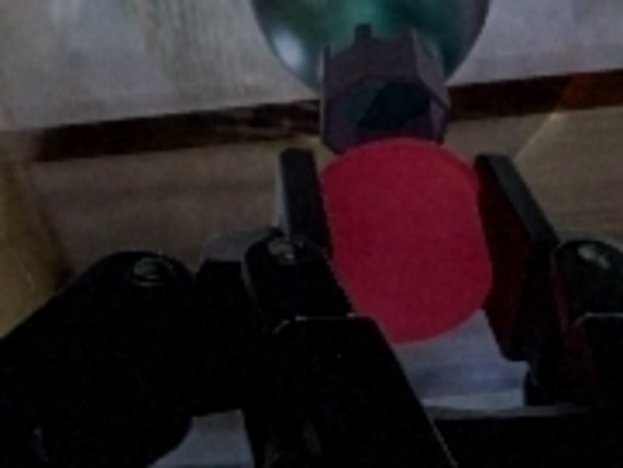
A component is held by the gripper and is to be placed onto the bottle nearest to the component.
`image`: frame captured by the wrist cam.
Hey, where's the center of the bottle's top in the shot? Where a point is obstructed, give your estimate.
(384, 126)
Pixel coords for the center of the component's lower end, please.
(392, 206)
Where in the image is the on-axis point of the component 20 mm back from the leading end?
(405, 289)
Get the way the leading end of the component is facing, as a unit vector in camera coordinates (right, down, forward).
[0.03, -0.63, 0.77]
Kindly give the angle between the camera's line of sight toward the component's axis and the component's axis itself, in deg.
45°
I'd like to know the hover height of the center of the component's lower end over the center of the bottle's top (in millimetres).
17.1 mm
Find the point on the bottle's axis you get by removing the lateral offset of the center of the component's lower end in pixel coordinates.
(390, 187)
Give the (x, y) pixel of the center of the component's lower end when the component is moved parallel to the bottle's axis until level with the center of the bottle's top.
(386, 145)
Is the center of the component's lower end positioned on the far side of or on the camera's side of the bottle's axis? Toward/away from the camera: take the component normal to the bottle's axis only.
Far side
